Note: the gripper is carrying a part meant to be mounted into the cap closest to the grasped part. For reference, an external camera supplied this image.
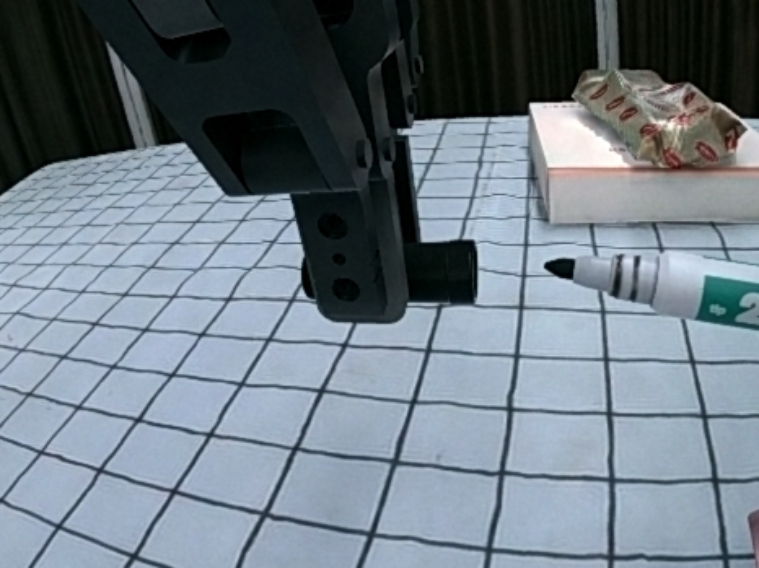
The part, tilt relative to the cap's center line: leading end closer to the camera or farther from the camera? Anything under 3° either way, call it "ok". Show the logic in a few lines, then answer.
If it were straight, the part would be seen about 92° from end-on
It's seen about 85° from end-on
Its tail end leans 92 - 85 = 7° closer to the camera, so its leading end points farther from the camera
Final answer: farther
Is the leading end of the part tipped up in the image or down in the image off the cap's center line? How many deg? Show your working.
Leading end at (544, 265)
50 mm back along its center line: (730, 293)
If it were straight, that would be at (725, 262)
The difference has a component of 30.2 px down in the image
At about 3.97 px/mm, that's 30.2 / 3.97 = 7.6 mm
Its tail end leans asin(7.6 / 50) = 9° that way, so its leading end points up in the image
Final answer: up, 9°
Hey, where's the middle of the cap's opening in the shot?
(475, 272)
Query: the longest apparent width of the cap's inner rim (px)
52 px
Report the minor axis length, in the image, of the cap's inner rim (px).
4 px
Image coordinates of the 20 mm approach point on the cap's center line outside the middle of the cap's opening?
(556, 271)
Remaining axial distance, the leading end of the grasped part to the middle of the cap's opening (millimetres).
17.4 mm
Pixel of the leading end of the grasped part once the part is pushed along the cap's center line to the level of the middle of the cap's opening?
(478, 266)
